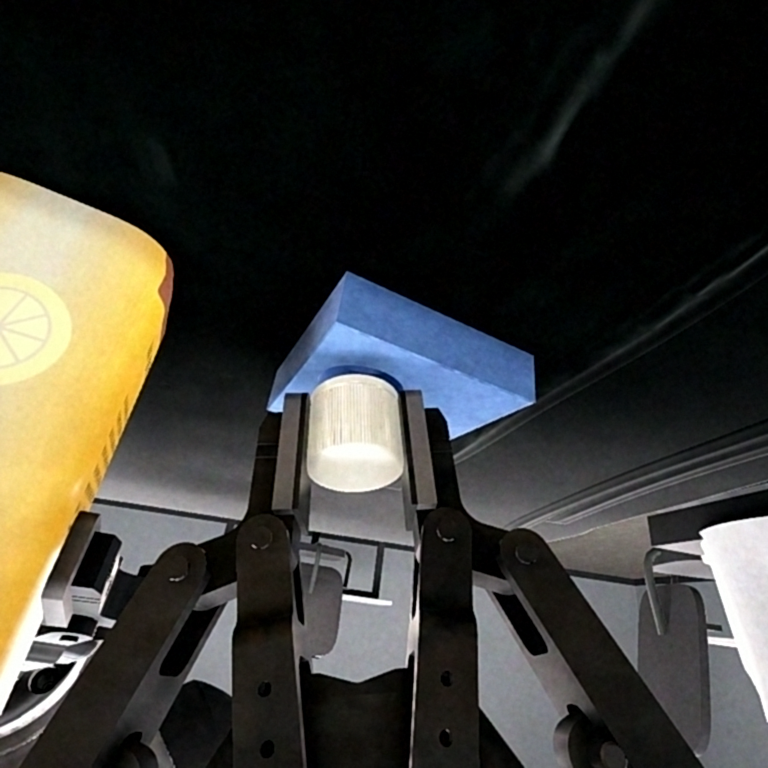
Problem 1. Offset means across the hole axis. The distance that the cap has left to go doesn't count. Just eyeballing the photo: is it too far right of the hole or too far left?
It's too far left.
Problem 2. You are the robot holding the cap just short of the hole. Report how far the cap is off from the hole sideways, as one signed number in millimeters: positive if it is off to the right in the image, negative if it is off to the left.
-1.2 mm
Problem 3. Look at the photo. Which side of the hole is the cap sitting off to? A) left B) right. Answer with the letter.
A
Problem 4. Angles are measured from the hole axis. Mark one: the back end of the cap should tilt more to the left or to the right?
left
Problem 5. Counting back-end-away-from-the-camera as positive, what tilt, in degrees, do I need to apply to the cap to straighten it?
12.4 degrees
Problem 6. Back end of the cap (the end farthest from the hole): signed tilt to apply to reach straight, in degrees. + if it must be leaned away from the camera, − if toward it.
12.4°
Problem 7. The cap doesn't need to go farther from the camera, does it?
Yes, it does.
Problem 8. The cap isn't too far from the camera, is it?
No, it isn't.
